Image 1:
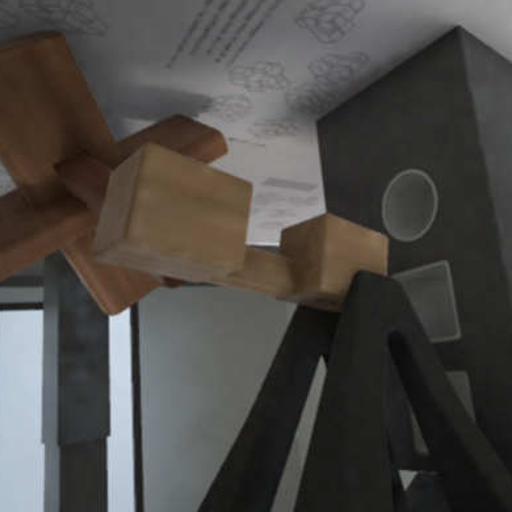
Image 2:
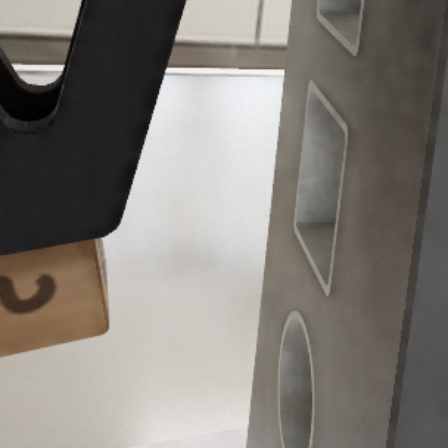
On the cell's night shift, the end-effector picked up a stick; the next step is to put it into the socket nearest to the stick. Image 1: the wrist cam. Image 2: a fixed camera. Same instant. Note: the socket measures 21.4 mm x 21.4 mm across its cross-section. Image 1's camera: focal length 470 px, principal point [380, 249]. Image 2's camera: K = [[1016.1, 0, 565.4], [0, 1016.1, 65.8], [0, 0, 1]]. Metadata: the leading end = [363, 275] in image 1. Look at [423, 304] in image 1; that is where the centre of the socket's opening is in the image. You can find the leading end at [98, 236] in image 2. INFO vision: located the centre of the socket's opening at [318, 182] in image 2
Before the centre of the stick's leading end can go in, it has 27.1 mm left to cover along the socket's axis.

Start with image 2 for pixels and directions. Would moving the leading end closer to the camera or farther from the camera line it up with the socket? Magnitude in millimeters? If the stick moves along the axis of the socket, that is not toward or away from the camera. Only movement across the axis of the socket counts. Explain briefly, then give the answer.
Image 2: leading end at [98, 236], socket at [318, 182]
Image 1: leading end at [363, 275], socket at [423, 304]
Let g be the gap along the axis, d the offset away from image 2's camera, and s the offset downward in image 2
s ≈ 6.6 mm
In image 2 it looks 27.6 mm out along the axis: 0.97 g + 0.23 d - 0.01 s = 27.6
In image 1 it looks 15.7 mm out along the axis: 0.62 g - 0.68 d + 0.39 s = 15.7
Solving: g = 27.2 mm, d = 5.5 mm
So: closer, 5.5 mm

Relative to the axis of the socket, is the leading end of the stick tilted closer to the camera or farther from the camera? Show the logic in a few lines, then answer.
If it were straight, the stick would be seen about 87° from end-on
It's seen about 93° from end-on
Its tail end leans 93 - 87 = 6° farther from the camera, so its leading end points closer to the camera
So: closer

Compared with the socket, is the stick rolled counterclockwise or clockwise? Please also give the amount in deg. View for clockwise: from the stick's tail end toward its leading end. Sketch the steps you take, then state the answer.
Across its leading end, its midline runs from [87, 171] to [109, 299]
Matched to the socket, that would run from [87, 170] to [109, 301]
So it's rolled about 3° clockwise
So: clockwise, 3°

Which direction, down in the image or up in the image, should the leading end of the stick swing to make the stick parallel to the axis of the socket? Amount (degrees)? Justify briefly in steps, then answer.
Leading end at [98, 236]
10 mm back along its center line: [11, 253]
If it were straight, that would be at [10, 239]
The difference has a component of 14.0 px down in the image
At about 8.1 px/mm, that's 14.0 / 8.1 = 1.7 mm
Its tail end leans asin(1.7 / 10) = 10° that way, so its leading end points up in the image
So: down, 10°
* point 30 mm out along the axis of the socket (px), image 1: [352, 307]
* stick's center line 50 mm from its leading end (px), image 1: [181, 221]
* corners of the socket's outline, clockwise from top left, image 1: [393, 277], [445, 263], [457, 335], [402, 343]
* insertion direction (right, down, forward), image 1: [0.69, 0.06, 0.72]
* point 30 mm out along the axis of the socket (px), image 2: [77, 184]
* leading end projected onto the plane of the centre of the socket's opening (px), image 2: [308, 231]
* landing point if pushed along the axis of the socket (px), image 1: [425, 277]

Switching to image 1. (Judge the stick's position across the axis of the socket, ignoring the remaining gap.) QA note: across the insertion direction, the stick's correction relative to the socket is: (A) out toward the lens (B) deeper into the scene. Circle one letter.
B

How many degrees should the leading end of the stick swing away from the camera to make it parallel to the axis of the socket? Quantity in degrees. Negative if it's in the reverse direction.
1
